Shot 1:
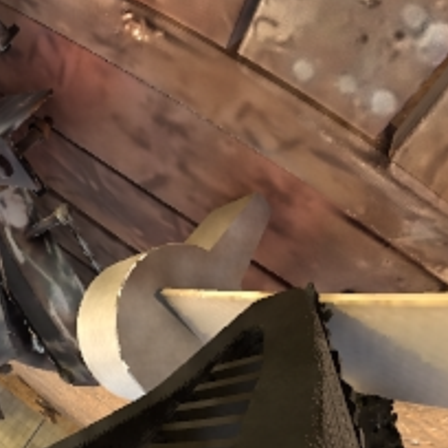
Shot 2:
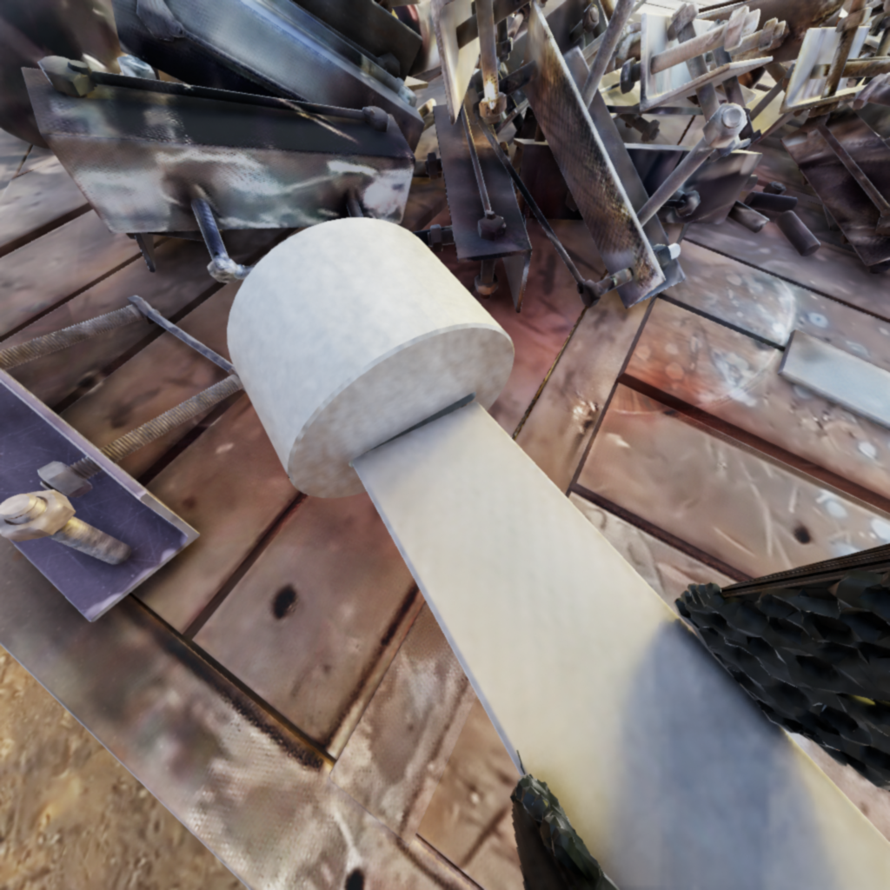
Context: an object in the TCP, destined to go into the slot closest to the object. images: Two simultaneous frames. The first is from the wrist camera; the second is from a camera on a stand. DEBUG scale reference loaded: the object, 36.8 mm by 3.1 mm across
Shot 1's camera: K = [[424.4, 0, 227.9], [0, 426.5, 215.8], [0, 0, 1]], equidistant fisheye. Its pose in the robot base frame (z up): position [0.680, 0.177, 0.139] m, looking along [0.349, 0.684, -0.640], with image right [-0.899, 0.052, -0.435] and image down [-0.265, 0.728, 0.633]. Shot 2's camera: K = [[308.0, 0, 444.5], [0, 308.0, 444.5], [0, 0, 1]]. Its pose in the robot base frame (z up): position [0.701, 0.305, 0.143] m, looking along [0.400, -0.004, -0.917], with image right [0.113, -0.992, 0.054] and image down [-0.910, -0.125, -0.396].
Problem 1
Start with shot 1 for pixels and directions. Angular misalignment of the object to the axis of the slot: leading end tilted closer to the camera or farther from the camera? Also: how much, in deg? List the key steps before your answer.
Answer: If it were straight, the object would be seen about 36° from end-on
It's seen about 30° from end-on
Its rear end leans 36 - 30 = 6° closer to the camera, so its leading end points farther from the camera
So: Farther, 6°
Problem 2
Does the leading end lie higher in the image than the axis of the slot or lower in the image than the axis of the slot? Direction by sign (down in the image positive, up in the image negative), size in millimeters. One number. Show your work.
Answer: Leading end at (192, 325), slot at (191, 324)
Gap along the axis ≈ 1.2 mm
Pushed straight in, it lands at (190, 326)
Its miss has a component of 1.3 px down in the image
Scale that way ≈ 2.65 px/mm
Offset = 1.3 / 2.65 = 0.5 mm
So: +0.5
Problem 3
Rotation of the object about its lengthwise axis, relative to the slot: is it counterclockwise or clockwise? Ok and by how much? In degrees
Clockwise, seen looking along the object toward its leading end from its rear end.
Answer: Clockwise, 5°
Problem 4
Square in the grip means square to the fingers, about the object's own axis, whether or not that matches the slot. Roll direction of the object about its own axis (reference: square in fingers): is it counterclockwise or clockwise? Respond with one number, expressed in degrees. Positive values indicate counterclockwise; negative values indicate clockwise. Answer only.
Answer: +1
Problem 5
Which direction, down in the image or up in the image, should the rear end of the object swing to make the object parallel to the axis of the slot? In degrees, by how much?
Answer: Up, 9°
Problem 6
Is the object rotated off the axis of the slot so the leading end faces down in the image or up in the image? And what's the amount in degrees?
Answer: Up, 9°
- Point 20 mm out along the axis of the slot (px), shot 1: (225, 320)
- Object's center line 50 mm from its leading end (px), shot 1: (282, 341)
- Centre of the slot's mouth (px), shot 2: (416, 428)
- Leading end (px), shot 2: (418, 430)
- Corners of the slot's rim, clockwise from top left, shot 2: (347, 462), (477, 390), (474, 399), (351, 468)
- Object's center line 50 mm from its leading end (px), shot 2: (557, 618)
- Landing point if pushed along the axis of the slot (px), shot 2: (416, 427)
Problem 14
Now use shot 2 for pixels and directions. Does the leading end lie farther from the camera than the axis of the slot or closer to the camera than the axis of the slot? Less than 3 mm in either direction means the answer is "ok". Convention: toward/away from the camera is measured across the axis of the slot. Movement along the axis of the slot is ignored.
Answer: ok
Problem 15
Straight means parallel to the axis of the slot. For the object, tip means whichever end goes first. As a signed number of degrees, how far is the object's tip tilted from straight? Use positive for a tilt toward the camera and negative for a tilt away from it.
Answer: -11°
